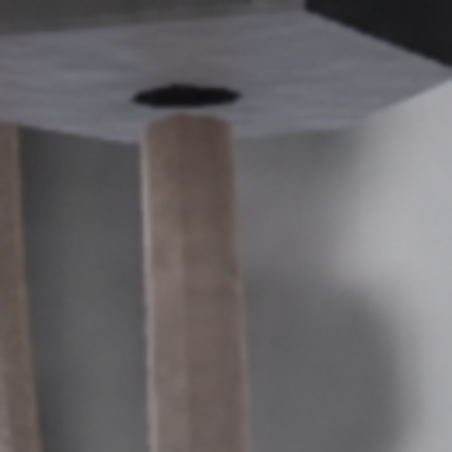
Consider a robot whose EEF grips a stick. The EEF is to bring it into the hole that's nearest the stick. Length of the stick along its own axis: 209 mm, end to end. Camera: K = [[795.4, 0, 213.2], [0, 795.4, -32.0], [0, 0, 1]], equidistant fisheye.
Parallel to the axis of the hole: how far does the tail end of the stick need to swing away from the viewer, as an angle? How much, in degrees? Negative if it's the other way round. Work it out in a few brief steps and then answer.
If it were straight, the stick would be seen about 79° from end-on
It's seen about 72° from end-on
Its tail end leans 79 - 72 = 7° toward the viewer, so its leading end points away from the viewer
=> +7
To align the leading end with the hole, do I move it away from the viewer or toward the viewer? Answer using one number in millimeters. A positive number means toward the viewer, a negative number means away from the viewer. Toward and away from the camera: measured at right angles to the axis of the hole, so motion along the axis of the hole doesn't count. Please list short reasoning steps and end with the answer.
Leading end at [185, 127], hole at [187, 97]
Gap along the axis ≈ 2.2 mm
Pushed straight in, it lands at [184, 99]
Its miss has a component of 1.6 px away from the viewer
Scale that way ≈ 2.82 px/mm
Offset = 1.6 / 2.82 = 0.6 mm
=> +0.6
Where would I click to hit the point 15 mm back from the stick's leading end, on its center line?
[191, 319]
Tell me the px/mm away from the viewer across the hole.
2.8
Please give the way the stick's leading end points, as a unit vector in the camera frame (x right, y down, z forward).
[-0.04, -0.87, 0.49]
